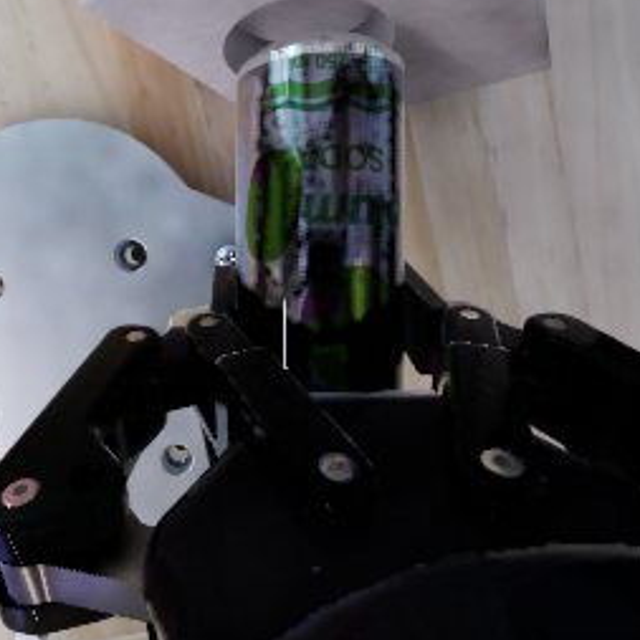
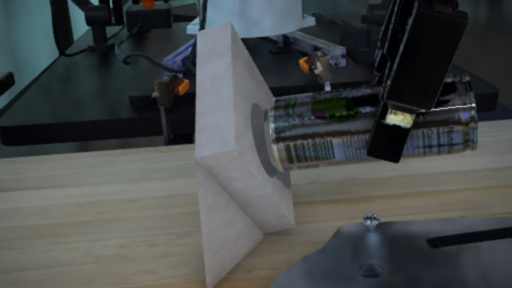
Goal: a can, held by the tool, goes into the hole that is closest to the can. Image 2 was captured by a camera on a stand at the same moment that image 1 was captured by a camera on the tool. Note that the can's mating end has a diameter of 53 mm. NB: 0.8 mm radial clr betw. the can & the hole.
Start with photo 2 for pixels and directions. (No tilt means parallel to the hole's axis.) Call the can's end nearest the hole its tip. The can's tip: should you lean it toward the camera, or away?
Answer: away
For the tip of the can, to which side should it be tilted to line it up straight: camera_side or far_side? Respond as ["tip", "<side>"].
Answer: ["tip", "far_side"]
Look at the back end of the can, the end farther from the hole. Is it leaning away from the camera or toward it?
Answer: Away
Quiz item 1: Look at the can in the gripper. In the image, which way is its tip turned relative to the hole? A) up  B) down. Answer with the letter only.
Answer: A
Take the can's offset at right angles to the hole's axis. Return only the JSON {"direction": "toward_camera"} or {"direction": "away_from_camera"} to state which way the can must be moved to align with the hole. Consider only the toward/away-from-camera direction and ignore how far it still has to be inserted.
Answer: {"direction": "toward_camera"}
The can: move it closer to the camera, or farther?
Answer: Closer
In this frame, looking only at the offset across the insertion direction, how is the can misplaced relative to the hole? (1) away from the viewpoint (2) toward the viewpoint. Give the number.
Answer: 1
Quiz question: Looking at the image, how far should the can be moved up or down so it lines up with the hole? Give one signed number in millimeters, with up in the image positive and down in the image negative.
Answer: -2 mm
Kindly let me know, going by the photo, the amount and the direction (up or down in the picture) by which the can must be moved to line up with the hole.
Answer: Down, 2 mm
